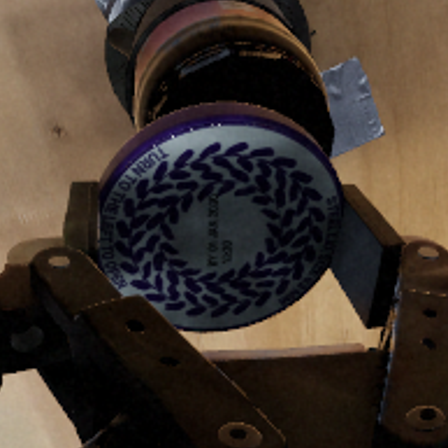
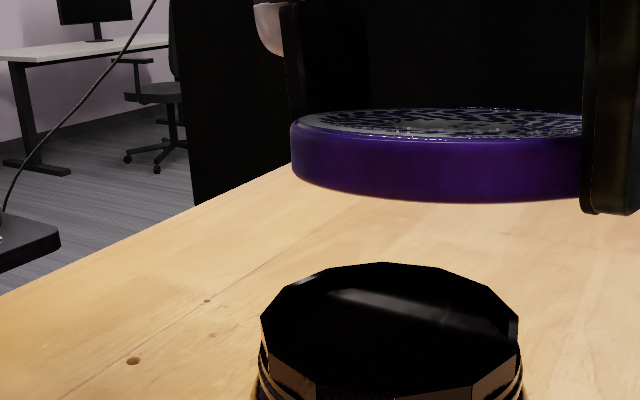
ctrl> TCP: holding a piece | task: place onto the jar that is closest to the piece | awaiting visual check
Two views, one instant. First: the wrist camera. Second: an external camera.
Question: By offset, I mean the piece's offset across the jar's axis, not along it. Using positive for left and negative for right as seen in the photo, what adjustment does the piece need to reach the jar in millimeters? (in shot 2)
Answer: +12.9 mm

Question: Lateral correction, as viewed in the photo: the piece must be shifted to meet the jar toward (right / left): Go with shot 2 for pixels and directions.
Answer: Left

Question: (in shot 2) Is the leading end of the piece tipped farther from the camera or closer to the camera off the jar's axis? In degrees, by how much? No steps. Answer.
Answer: closer, 6°

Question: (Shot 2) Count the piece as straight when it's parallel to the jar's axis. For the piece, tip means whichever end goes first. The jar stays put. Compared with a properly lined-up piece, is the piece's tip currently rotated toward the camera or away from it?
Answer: The tip is rotated 6° toward the camera.

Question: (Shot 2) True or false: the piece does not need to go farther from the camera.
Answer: False

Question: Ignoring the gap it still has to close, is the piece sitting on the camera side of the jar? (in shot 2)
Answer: Yes

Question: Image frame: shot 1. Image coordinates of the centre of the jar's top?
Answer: [243, 146]

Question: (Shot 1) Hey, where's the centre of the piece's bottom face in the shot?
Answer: [216, 216]

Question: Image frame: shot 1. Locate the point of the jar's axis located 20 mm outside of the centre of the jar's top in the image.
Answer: [253, 172]

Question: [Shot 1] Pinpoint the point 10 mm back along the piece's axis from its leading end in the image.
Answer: [222, 238]

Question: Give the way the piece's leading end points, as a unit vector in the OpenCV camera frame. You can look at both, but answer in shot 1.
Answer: [-0.01, -0.45, 0.89]

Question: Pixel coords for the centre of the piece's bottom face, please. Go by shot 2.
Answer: [451, 168]

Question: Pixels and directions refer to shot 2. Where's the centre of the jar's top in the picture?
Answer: [388, 315]

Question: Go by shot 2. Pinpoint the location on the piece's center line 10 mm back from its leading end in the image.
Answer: [453, 119]

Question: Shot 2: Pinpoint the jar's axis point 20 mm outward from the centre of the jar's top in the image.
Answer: [388, 236]

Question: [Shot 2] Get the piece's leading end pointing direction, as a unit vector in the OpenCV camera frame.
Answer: [0.02, 0.97, 0.22]

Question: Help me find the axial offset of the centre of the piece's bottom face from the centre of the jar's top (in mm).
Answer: 36.8 mm

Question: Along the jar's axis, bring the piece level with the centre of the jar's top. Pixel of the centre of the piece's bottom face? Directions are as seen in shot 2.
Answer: [445, 324]

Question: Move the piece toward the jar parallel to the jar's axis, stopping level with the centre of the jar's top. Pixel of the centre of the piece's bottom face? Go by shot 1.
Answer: [205, 162]
